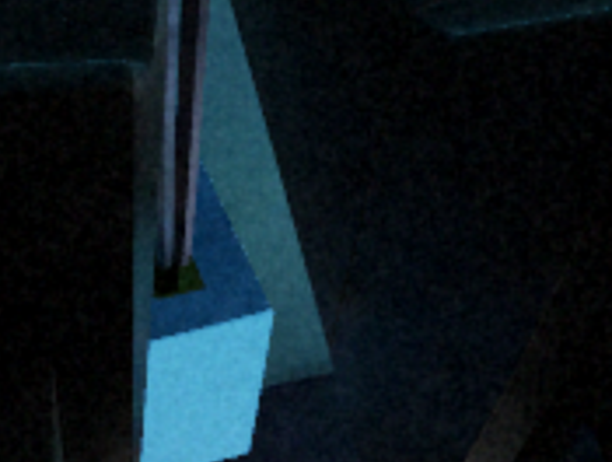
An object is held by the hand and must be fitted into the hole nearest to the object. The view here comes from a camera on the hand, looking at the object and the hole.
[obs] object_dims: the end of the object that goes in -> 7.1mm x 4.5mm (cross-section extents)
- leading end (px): (170, 252)
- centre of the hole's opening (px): (167, 266)
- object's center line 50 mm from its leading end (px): (181, 11)
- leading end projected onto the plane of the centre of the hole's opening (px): (170, 262)

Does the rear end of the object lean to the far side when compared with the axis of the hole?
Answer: no

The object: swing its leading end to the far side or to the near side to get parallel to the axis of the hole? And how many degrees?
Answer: near side, 4.9°
